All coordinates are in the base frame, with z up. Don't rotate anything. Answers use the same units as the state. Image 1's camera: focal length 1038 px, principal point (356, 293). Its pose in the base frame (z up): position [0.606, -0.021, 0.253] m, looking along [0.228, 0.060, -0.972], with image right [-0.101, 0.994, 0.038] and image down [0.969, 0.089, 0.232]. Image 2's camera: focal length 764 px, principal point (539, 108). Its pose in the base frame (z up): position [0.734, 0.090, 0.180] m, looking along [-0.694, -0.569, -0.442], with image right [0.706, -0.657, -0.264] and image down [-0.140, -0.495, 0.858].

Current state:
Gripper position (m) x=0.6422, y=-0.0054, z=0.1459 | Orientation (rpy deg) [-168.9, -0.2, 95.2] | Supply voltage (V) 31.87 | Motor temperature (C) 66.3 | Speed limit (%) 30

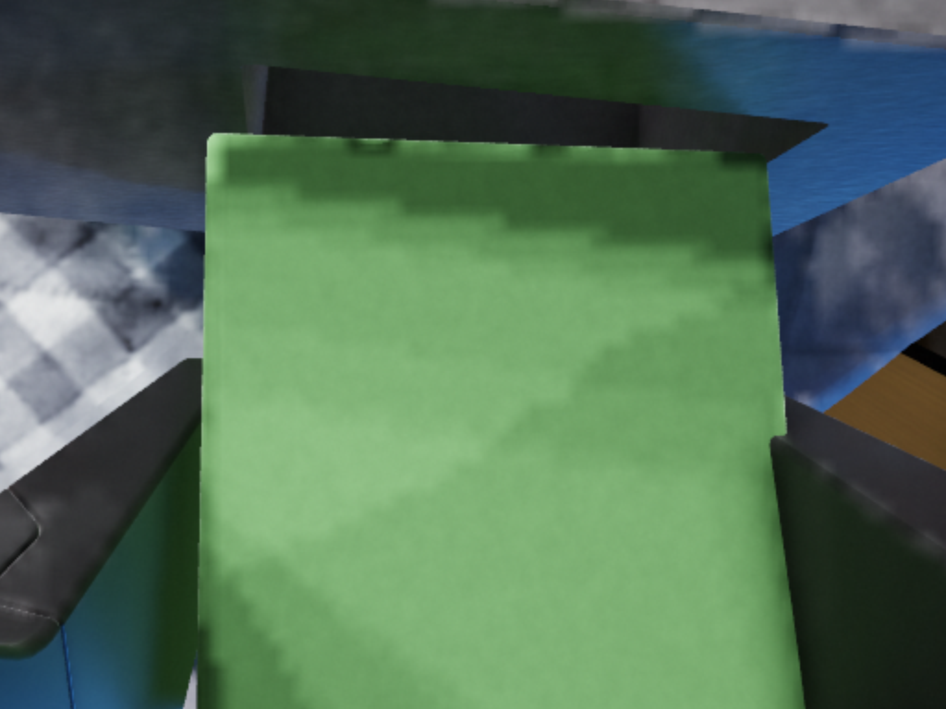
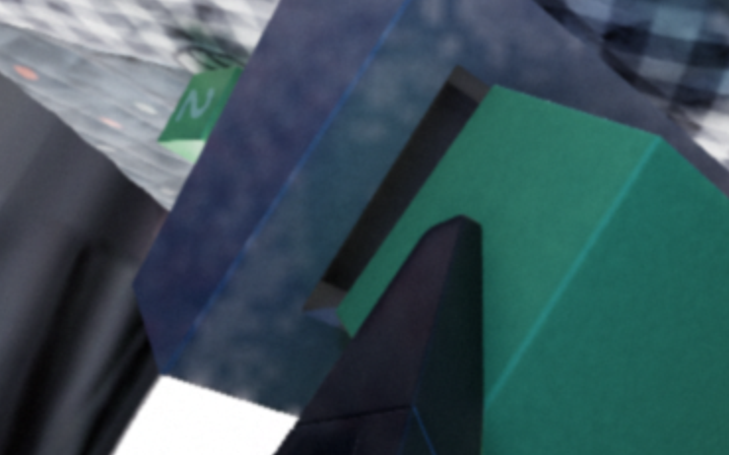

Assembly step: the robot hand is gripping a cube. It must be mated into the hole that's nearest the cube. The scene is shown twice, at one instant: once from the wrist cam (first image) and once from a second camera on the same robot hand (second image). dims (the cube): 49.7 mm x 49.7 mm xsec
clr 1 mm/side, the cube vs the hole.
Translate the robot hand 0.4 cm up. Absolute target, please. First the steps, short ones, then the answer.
Now at x=0.6422, y=-0.0054, z=0.1459
Move by x=0.0000, y=0.0000, z=0.0040
x: 0.6422 + 0.0000 = 0.6422
y: -0.0054 + 0.0000 = -0.0054
z: 0.1459 + 0.0040 = 0.1499
Answer: x=0.6422, y=-0.0054, z=0.1499
